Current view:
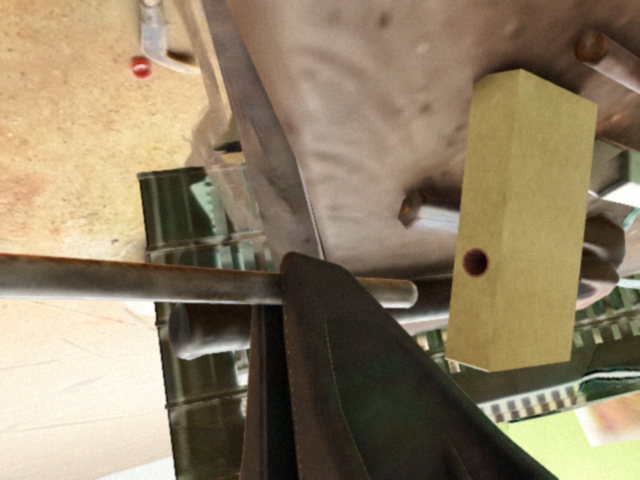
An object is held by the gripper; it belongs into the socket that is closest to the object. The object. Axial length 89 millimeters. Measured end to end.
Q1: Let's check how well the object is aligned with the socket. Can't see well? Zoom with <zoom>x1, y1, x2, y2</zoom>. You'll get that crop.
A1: <zoom>380, 160, 600, 380</zoom>
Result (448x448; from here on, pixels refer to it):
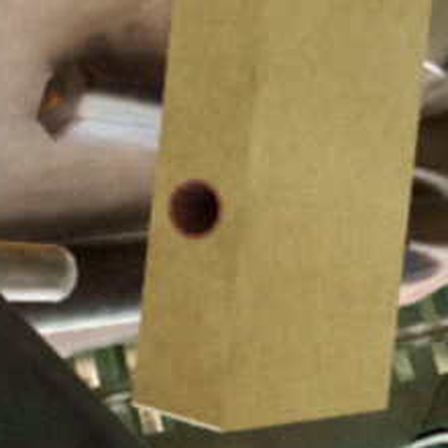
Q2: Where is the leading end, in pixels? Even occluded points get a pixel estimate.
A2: (54, 273)
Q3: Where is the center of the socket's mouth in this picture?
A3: (194, 208)
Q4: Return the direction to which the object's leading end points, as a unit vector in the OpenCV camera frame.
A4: [0.78, 0.09, 0.62]
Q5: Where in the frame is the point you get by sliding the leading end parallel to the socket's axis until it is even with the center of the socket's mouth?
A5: (245, 274)
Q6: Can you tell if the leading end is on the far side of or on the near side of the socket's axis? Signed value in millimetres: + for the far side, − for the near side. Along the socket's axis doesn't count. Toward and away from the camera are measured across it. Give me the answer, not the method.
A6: -7
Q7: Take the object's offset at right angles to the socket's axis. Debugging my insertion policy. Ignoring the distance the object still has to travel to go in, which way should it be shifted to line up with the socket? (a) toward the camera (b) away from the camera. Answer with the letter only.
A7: b
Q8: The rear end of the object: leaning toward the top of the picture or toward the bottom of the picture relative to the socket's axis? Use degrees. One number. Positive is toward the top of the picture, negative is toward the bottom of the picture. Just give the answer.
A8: 2
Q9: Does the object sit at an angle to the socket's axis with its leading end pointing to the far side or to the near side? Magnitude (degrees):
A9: near side, 1 deg
